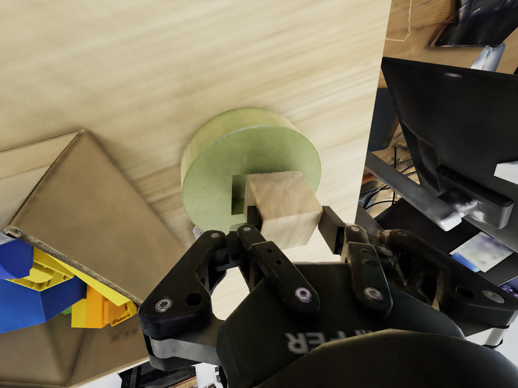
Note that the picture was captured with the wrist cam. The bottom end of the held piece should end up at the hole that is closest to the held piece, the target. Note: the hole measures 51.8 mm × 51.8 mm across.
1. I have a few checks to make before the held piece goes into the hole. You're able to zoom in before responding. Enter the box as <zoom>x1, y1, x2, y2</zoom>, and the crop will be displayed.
<zoom>190, 120, 340, 270</zoom>
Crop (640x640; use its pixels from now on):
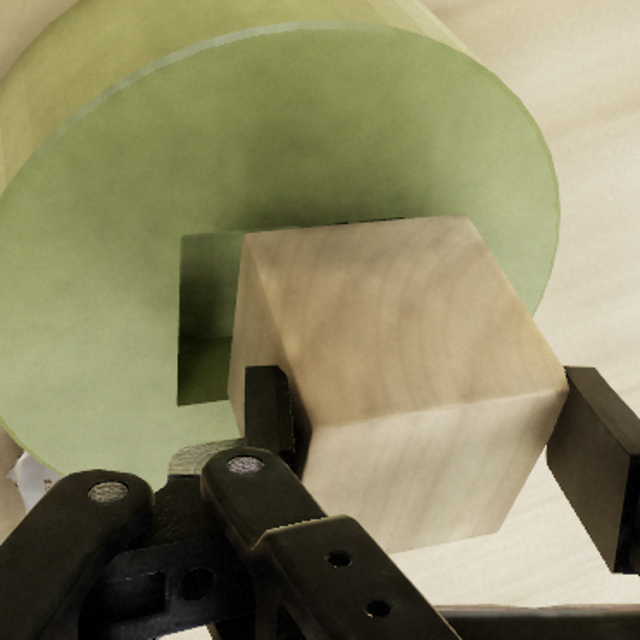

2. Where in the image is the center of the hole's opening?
(286, 316)

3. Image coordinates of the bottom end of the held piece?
(340, 305)

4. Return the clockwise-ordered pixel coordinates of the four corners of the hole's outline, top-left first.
(180, 235), (405, 217), (369, 380), (176, 406)

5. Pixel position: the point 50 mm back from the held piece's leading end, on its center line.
(418, 485)

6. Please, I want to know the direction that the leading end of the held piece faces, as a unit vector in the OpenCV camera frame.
[-0.27, -0.71, 0.65]

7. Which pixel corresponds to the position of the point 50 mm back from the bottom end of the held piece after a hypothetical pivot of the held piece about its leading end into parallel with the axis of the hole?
(424, 469)

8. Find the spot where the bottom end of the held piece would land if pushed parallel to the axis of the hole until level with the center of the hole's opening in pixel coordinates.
(332, 290)

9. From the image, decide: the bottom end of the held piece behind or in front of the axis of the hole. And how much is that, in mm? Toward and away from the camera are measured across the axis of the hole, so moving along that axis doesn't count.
In front, 1.1 mm

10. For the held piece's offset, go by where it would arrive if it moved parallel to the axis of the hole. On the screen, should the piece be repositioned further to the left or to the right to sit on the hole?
It should be repositioned further to the left.

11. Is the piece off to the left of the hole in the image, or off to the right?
It's off to the right.

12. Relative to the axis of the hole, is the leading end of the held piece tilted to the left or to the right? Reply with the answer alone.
Right

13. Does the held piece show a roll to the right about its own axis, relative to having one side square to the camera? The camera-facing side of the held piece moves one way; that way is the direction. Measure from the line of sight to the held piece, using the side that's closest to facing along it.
Yes

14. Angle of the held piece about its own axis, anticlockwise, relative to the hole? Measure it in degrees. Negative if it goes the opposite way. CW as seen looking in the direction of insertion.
0.7

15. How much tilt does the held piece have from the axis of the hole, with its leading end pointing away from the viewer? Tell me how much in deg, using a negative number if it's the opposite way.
-5.3

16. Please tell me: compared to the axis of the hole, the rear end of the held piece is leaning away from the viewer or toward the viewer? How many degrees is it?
Away, 5.3 degrees
